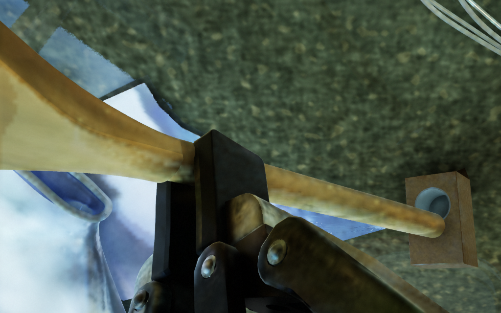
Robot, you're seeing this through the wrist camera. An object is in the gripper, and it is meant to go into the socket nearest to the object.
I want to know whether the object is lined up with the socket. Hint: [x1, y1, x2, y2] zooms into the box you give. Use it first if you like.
[350, 170, 480, 300]
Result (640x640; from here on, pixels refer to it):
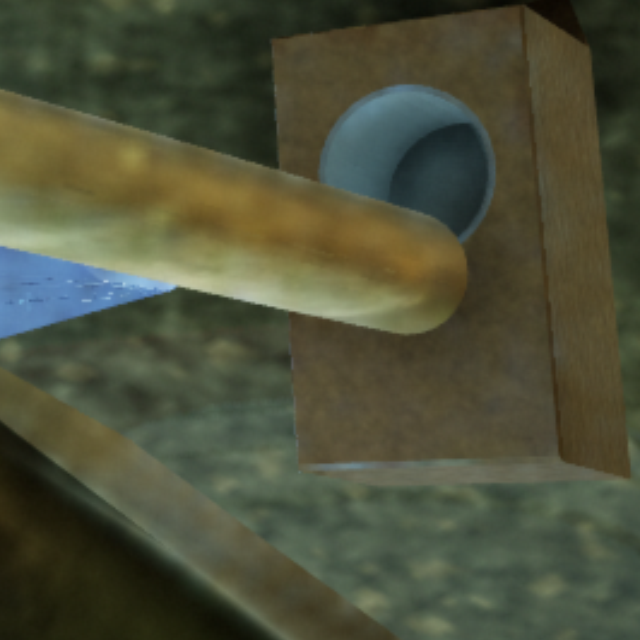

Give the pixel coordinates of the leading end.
(412,274)

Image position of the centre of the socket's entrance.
(405,173)

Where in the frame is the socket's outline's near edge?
(483,204)

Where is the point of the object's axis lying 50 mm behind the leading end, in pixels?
(204,215)

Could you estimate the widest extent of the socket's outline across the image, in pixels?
166 px

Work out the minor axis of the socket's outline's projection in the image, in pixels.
161 px

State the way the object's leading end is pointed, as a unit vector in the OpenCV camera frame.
[0.64, 0.21, 0.74]

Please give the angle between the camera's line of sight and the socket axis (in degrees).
22 degrees

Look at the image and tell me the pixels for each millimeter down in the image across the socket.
8.9

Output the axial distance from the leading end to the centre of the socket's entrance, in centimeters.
1.1 cm

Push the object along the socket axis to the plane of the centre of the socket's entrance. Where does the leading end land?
(448,287)

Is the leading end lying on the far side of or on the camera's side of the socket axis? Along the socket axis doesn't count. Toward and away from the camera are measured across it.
camera's side

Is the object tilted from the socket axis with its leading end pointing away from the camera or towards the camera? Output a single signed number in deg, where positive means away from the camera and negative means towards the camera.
-1

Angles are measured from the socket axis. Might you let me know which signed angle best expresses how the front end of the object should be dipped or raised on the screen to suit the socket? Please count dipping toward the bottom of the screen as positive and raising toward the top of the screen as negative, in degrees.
+2°

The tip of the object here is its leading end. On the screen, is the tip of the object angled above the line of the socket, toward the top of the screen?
Yes

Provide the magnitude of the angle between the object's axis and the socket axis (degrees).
2 degrees
